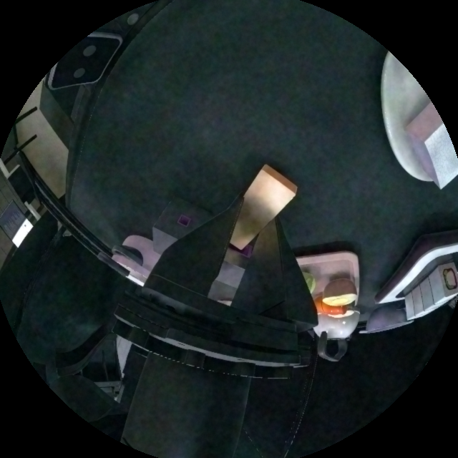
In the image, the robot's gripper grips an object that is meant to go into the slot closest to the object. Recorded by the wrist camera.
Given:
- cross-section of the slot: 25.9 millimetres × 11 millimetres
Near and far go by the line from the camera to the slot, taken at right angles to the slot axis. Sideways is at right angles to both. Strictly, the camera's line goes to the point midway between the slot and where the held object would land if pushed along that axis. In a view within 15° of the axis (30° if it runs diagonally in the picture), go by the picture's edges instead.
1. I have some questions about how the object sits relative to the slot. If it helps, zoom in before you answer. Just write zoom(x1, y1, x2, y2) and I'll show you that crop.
zoom(190, 140, 320, 270)
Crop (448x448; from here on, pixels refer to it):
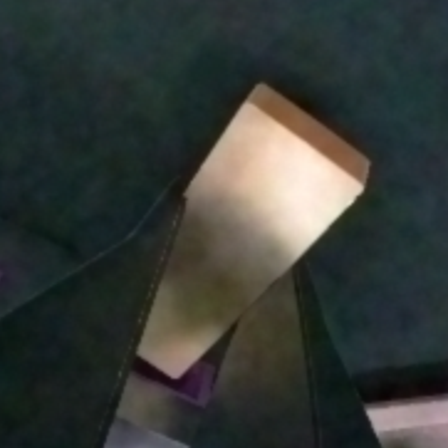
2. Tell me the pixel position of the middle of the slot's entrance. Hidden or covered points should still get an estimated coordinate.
[158, 363]
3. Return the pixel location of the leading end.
[143, 341]
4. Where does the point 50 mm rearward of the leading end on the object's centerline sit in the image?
[240, 221]
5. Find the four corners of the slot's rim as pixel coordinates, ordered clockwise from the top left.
[119, 325], [205, 366], [197, 400], [108, 359]
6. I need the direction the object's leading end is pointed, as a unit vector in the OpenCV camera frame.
[-0.36, 0.51, 0.78]
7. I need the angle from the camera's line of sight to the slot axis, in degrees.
36°
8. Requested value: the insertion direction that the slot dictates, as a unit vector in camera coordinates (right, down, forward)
[-0.38, 0.50, 0.78]
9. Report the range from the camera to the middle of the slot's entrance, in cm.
14.8 cm
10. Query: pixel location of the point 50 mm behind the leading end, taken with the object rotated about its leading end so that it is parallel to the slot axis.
[244, 224]
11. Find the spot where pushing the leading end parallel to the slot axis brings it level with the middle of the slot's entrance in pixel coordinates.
[142, 342]
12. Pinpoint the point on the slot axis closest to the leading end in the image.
[160, 362]
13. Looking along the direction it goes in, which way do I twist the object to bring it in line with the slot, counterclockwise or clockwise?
Twist it 11° counterclockwise.
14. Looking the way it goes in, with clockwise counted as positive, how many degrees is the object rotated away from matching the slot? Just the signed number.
+11
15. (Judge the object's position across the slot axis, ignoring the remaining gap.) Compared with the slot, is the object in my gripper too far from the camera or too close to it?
It's too far from the camera.
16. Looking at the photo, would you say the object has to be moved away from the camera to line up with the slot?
No
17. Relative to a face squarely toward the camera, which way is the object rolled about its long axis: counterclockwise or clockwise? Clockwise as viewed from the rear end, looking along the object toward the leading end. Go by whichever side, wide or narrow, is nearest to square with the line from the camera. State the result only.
Counterclockwise
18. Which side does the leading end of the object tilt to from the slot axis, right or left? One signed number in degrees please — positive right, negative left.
+1
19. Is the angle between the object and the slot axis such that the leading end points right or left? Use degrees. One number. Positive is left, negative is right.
-1
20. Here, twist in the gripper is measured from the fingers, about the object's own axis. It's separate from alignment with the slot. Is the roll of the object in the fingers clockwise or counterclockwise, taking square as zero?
Clockwise
